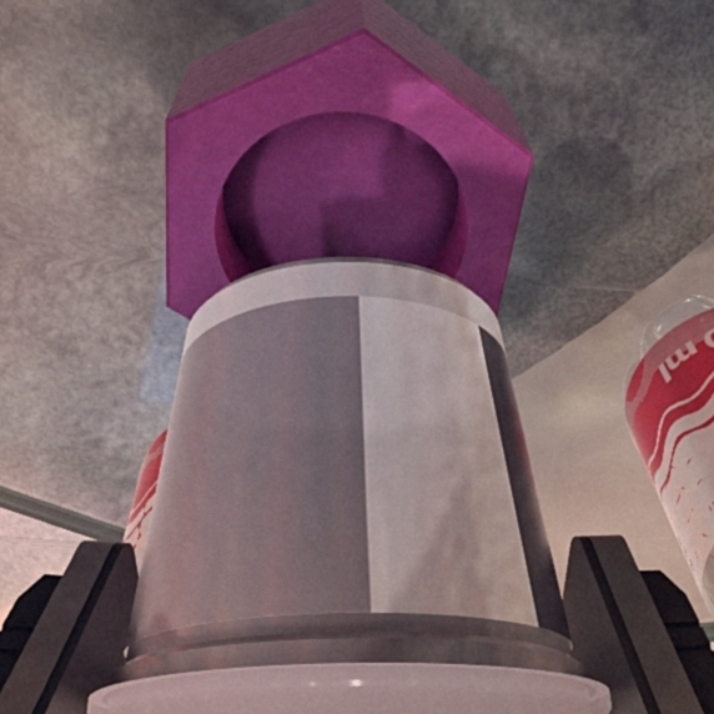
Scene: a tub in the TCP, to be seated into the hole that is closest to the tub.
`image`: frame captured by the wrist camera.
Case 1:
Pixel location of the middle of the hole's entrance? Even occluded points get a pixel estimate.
(341, 235)
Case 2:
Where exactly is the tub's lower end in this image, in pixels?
(343, 337)
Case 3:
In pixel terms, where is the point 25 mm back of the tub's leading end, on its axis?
(345, 478)
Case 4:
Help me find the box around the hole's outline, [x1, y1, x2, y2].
[214, 112, 467, 341]
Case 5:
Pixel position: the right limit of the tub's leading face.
(494, 334)
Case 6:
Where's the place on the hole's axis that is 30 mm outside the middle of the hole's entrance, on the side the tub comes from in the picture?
(342, 297)
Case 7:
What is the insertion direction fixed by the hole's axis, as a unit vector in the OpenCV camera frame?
[-0.01, -0.56, 0.83]
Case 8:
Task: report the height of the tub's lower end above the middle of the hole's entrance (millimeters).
71
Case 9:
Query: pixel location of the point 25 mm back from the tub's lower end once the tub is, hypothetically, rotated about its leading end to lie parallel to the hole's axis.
(345, 430)
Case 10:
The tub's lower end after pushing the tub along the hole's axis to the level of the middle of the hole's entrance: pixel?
(339, 172)
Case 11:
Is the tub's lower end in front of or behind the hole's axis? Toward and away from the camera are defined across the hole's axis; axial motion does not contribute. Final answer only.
in front
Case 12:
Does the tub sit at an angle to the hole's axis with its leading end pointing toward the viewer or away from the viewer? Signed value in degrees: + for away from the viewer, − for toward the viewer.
-29
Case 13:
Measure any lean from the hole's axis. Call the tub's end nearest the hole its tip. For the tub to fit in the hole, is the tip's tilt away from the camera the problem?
No
